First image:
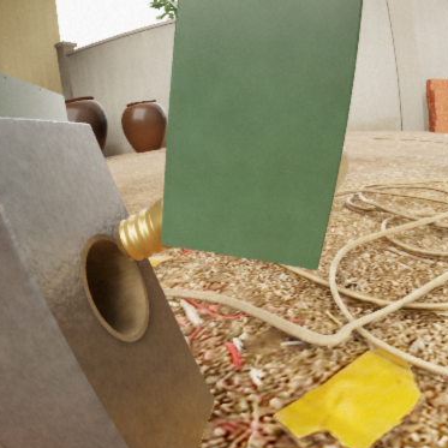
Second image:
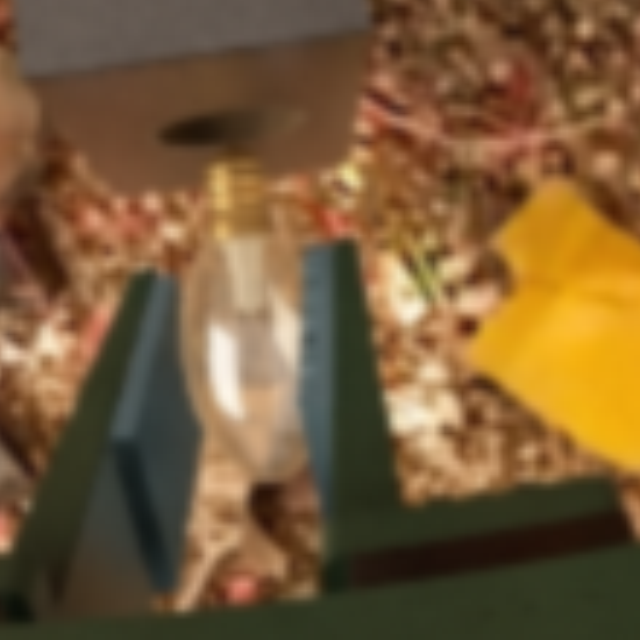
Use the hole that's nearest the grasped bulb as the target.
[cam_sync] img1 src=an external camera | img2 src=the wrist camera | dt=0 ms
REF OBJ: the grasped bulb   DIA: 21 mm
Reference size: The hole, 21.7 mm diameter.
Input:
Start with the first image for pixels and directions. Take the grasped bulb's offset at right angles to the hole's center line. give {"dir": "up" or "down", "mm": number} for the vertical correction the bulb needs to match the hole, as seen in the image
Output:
{"dir": "down", "mm": 7.9}
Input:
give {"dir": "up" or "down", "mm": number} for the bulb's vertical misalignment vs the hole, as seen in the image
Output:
{"dir": "up", "mm": 7.9}
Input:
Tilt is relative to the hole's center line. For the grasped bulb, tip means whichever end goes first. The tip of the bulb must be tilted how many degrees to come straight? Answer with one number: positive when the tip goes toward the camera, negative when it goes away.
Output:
+2°
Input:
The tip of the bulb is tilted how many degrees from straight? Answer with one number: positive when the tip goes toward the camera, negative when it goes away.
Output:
-2°
